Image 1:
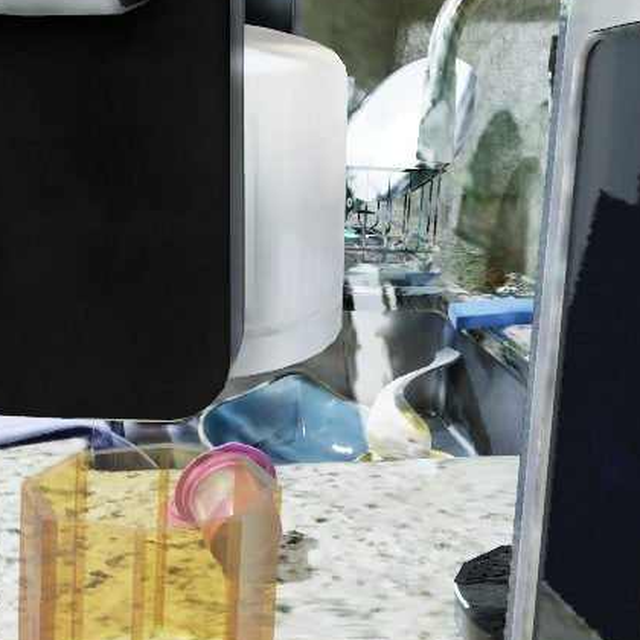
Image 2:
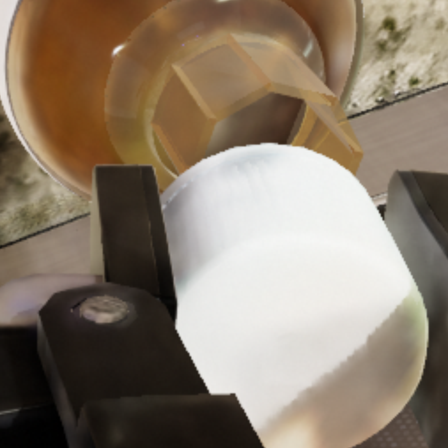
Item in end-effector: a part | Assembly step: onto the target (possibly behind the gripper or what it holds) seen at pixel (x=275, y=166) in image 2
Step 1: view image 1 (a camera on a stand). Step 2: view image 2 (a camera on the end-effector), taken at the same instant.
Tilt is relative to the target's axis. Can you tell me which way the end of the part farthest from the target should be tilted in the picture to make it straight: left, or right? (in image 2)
Right
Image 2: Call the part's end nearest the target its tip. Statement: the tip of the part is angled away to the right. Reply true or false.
true
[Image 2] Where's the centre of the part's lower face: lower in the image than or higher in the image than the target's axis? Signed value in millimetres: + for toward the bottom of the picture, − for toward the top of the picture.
2.7
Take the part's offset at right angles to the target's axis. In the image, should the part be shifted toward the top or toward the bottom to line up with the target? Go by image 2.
Toward the top
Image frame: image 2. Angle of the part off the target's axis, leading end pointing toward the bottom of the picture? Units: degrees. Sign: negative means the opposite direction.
-2
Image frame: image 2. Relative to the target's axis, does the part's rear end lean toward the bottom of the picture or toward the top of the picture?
down
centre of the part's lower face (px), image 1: (173, 310)
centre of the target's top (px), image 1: (153, 484)
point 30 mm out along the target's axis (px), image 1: (164, 188)
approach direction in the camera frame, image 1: [-0.08, 0.98, 0.15]
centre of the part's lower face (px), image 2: (261, 254)
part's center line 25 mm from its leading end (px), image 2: (292, 367)
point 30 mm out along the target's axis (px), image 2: (351, 268)
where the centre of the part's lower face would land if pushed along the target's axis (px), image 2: (219, 188)
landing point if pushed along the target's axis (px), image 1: (165, 515)
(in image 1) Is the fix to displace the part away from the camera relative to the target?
Yes
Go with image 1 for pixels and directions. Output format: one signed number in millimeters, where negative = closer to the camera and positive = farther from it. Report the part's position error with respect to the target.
-8.1
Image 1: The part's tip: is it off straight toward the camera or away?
Away, by 9°.
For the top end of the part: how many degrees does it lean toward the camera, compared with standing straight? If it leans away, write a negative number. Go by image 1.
+9°
